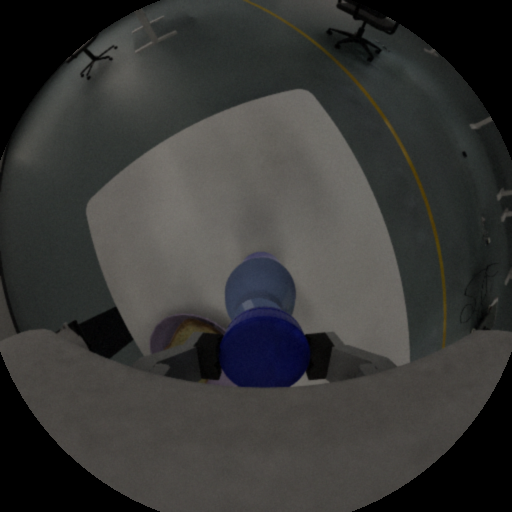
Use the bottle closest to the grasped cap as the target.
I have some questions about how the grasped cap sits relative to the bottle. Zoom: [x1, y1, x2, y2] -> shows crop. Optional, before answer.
[210, 260, 340, 390]
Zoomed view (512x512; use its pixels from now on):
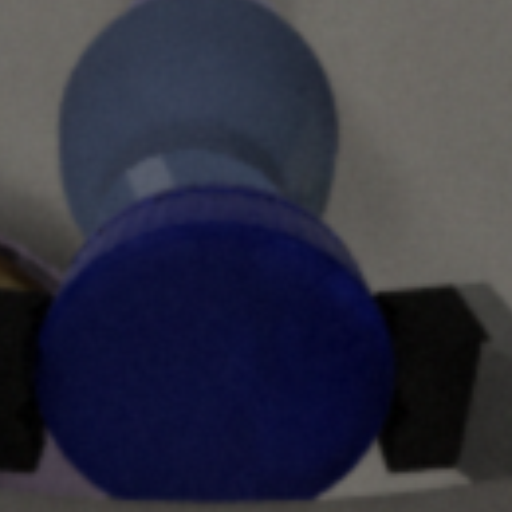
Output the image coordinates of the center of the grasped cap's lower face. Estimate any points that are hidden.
(213, 329)
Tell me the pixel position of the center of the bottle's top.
(196, 244)
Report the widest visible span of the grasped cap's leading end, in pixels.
309 px
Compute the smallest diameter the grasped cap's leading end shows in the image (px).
273 px
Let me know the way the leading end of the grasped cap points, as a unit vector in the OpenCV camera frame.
[0.04, 0.06, 1.00]
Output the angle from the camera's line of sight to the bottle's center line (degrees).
24°
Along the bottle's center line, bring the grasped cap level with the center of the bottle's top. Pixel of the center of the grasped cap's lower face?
(210, 234)
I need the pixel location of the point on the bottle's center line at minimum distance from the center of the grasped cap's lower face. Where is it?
(195, 341)
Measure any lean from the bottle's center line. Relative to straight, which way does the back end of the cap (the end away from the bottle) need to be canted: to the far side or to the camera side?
Far side
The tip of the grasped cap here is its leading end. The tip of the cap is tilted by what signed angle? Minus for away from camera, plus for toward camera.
-8°
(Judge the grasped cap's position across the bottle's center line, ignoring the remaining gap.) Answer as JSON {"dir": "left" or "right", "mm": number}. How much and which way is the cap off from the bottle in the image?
{"dir": "right", "mm": 2.3}
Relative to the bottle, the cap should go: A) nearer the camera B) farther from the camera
B
